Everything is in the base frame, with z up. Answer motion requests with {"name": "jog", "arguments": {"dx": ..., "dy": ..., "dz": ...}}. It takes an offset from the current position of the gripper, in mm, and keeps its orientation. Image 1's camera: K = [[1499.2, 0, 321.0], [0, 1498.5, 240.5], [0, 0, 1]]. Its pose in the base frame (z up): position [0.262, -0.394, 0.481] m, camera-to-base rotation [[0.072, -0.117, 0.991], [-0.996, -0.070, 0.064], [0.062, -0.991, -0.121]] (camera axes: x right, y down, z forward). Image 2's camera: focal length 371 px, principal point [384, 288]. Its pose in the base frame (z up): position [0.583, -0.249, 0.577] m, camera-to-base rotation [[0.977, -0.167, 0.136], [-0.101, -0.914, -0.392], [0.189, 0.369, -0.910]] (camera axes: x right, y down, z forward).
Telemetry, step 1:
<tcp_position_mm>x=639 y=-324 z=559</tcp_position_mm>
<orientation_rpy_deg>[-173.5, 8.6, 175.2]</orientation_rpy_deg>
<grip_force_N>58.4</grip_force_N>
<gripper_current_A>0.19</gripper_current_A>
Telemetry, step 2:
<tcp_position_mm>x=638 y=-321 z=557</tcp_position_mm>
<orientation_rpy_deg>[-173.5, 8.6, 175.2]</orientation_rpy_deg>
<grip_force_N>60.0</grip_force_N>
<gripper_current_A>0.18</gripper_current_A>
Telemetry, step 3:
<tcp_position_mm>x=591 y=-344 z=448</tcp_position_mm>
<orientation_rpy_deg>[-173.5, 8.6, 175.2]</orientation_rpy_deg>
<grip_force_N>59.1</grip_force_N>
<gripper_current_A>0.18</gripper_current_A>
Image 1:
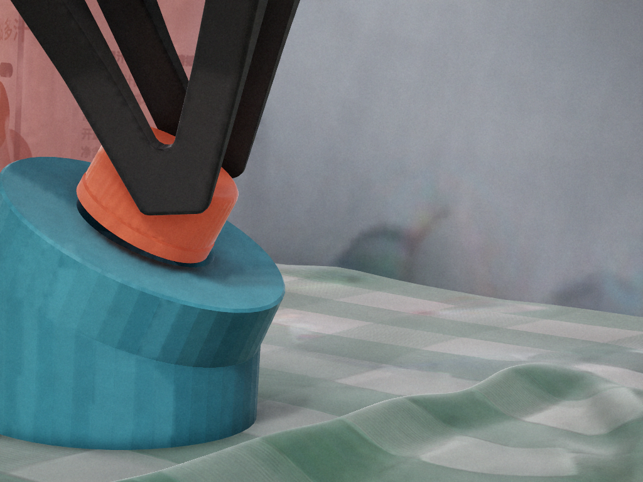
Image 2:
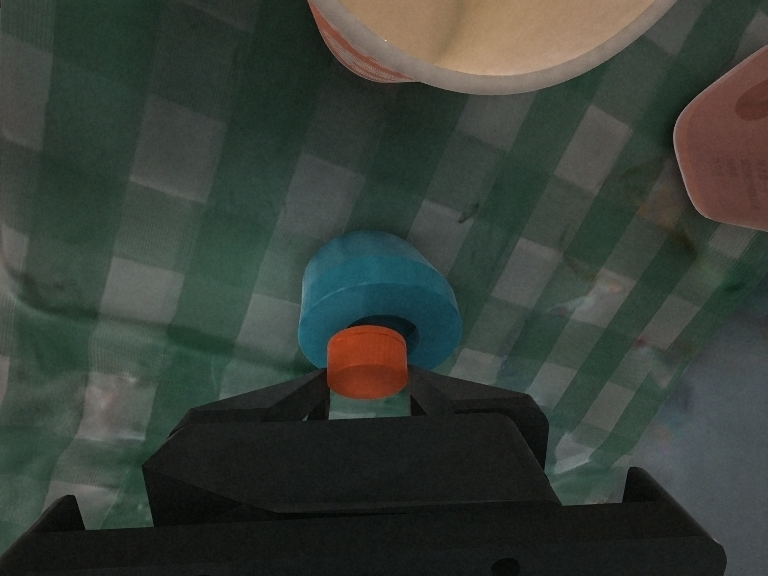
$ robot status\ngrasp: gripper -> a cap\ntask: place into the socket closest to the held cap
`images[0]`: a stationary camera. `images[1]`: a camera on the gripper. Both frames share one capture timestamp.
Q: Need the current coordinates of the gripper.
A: x=591 y=-344 z=448
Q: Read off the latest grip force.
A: 59.1 N
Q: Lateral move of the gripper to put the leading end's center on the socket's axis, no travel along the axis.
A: {"name": "jog", "arguments": {"dx": 6, "dy": -1, "dz": 1}}
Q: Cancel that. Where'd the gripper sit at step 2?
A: x=638 y=-321 z=557
